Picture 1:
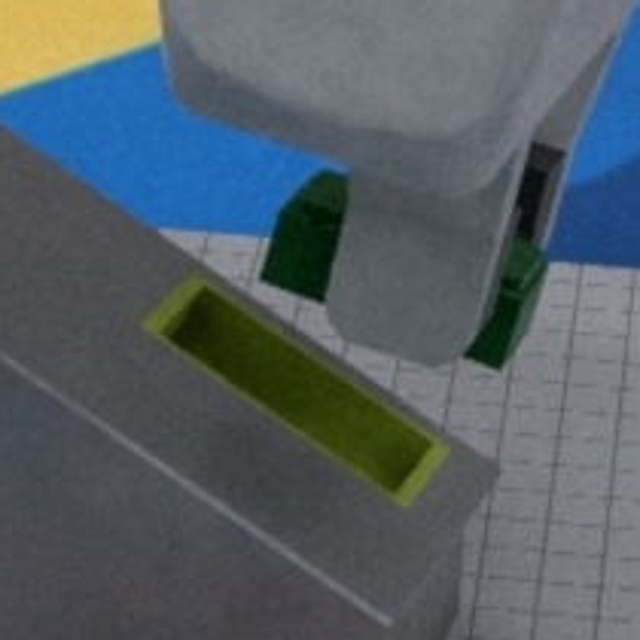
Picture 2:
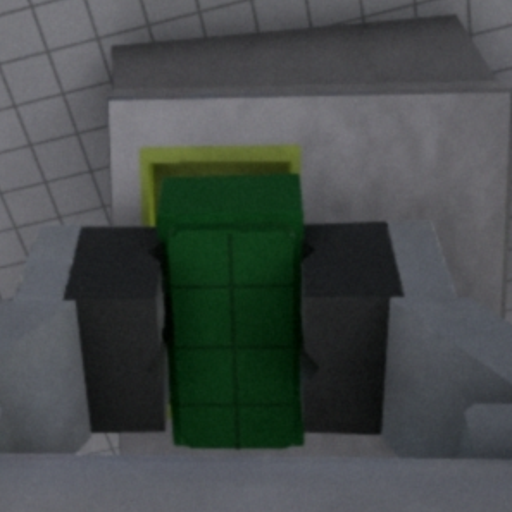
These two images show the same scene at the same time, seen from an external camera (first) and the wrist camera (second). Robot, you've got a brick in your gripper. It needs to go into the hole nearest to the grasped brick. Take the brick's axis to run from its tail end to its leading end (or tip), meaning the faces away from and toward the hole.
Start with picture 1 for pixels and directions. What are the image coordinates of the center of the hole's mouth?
[298, 388]
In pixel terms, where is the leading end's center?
[394, 306]
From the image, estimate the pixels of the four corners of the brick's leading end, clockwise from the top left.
[290, 242], [529, 331], [500, 372], [256, 280]
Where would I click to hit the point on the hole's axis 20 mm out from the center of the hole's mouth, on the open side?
[378, 264]
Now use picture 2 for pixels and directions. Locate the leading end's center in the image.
[234, 292]
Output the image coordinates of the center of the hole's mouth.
[221, 286]
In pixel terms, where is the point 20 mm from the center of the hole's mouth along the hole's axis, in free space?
[219, 335]
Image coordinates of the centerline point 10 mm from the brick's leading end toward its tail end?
[234, 339]
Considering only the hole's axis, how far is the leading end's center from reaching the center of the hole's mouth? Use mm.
17 mm
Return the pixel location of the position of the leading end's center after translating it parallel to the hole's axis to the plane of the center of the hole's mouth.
[234, 255]
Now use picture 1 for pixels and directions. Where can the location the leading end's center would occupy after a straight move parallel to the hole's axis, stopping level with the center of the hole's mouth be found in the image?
[323, 414]
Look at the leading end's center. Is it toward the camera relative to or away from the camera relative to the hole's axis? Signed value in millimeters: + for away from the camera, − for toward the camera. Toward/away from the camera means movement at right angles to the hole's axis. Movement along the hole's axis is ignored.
-2
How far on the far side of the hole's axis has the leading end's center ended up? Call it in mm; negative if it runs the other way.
-2
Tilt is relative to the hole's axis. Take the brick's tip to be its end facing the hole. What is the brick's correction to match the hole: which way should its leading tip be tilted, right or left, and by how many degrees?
Left, 15 degrees
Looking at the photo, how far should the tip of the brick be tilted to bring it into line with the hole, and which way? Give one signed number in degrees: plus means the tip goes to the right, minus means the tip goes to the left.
-15°
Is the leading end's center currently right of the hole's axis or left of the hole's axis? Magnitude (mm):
Right, 4 mm
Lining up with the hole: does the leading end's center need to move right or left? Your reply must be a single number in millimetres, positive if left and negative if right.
4
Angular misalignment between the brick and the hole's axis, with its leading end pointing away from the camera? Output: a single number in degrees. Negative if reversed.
-1
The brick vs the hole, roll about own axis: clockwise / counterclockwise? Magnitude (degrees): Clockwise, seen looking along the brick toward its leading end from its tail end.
Counterclockwise, 1°
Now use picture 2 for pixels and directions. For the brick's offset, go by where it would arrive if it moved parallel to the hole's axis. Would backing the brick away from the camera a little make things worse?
No
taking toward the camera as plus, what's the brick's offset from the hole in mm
+5 mm
